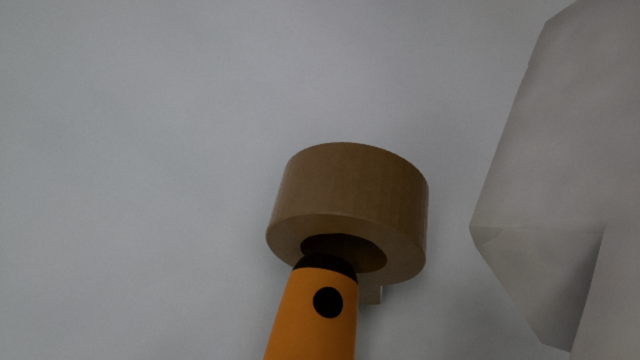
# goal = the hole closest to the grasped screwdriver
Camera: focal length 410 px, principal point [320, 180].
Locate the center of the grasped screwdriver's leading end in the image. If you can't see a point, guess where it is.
[327, 263]
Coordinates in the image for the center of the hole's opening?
[343, 254]
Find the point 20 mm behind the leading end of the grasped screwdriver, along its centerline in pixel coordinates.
[315, 325]
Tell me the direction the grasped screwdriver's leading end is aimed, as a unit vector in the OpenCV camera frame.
[0.19, -0.81, 0.55]
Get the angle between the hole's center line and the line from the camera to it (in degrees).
66°
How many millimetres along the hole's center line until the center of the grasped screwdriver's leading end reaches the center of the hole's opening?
1 mm
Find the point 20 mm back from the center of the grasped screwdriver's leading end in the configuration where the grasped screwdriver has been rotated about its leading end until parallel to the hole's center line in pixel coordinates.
[315, 325]
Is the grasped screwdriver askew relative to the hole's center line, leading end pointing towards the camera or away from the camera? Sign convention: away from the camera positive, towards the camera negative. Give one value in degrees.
0
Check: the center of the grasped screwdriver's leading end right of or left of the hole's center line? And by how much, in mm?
Left, 4 mm
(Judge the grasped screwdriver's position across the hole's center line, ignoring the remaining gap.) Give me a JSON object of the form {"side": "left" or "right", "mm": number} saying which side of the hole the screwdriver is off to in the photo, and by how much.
{"side": "left", "mm": 4}
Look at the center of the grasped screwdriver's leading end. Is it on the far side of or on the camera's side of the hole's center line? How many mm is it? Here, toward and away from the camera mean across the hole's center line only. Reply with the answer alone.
Far side, 6 mm
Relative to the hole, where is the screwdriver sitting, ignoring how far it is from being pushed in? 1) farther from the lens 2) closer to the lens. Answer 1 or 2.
1
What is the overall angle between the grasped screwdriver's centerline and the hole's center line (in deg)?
0°
